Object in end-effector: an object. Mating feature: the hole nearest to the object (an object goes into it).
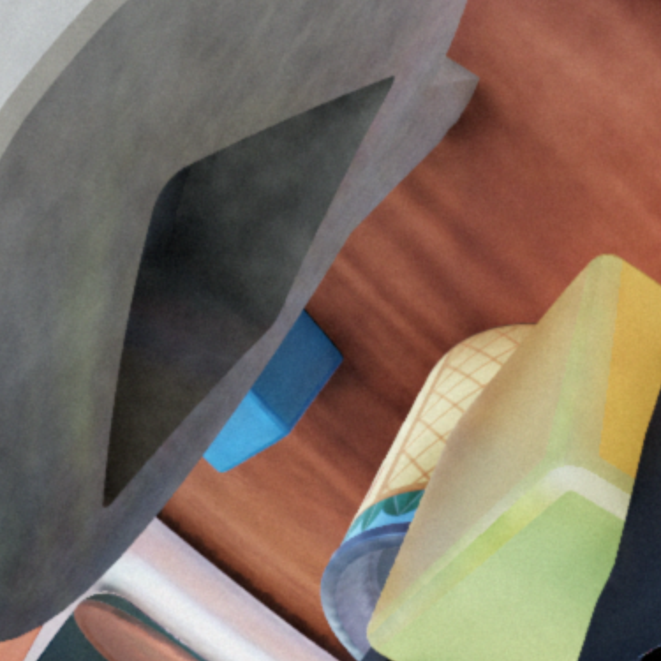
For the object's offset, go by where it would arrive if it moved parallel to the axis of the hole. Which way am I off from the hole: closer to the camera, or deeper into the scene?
Closer to the camera.
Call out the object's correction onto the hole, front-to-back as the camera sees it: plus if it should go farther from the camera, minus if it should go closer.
+2 mm
